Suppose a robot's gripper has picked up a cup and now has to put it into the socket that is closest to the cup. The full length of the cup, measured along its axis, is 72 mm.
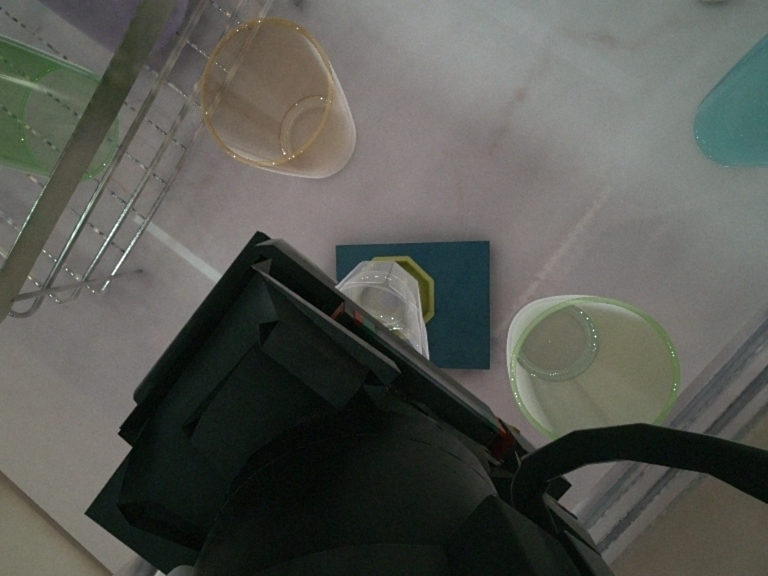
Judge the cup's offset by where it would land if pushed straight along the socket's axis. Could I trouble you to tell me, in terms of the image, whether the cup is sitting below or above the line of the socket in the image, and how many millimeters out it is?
Above, 4.5 mm
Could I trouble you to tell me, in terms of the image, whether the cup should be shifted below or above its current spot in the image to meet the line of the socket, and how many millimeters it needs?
Below, 4.5 mm
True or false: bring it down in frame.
True
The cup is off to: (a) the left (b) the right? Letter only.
a
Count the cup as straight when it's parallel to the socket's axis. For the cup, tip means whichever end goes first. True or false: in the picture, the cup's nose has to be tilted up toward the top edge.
False
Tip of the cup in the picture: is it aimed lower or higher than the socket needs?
higher
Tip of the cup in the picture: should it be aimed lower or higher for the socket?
lower
